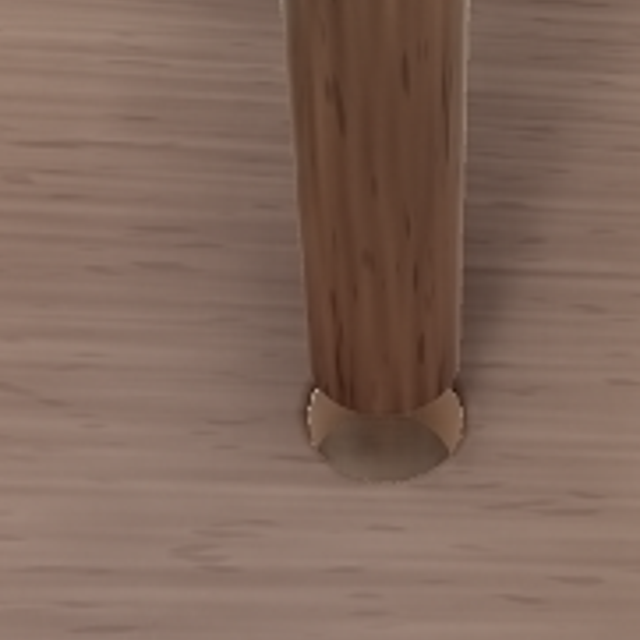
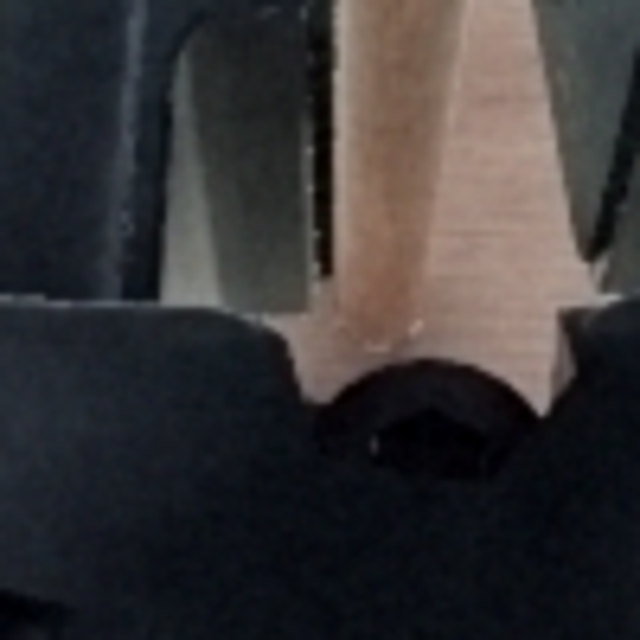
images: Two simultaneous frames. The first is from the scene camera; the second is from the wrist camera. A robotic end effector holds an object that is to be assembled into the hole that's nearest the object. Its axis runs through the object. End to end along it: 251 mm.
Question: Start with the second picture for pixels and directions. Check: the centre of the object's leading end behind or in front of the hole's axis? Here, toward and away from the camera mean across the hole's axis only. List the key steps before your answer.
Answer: The second picture: bottom at (379, 310), hole at (378, 311)
The first picture: bottom at (384, 365), hole at (386, 411)
Let g be the gap along the axis, d the offset away from the second picture's camera, and s the offset to the right in the second picture
s ≈ 0.0 mm
In the second picture it looks 0.1 mm out along the axis: 0.44 g + 0.9 d = 0.1
In the first picture it looks 3.7 mm out along the axis: 0.54 g - 0.83 d - 0.11 s = 3.7
Solving: g = 4.0 mm, d = -1.8 mm
Answer: in front
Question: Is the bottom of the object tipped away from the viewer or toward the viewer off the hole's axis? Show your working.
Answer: If it were straight, the object would be seen about 26° from end-on
It's seen about 16° from end-on
Its top leans 26 - 16 = 10° toward the viewer, so its bottom points away from the viewer
Answer: away
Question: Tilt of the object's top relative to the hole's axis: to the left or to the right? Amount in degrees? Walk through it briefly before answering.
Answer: Bottom at (379, 310)
50 mm back along its center line: (388, 200)
If it were straight, that would be at (374, 135)
The difference has a component of 11.9 px to the right
At about 8.32 px/mm, that's 11.9 / 8.32 = 1.4 mm
Its top leans asin(1.4 / 50) = 2° that way, so its bottom points to the left
Answer: right, 2 deg
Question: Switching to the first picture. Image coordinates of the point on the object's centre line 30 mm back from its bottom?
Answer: (376, 44)
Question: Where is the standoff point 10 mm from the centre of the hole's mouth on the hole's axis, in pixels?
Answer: (389, 340)
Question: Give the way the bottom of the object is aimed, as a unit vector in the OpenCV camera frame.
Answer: [-0.05, 0.71, 0.70]
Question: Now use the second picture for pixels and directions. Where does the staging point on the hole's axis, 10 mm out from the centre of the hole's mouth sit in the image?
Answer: (378, 282)
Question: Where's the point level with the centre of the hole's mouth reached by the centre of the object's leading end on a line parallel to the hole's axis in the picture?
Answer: (379, 321)
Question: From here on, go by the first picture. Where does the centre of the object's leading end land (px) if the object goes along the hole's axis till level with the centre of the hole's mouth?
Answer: (383, 392)
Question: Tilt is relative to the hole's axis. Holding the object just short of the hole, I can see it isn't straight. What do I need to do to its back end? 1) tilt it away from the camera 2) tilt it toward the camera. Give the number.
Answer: 2
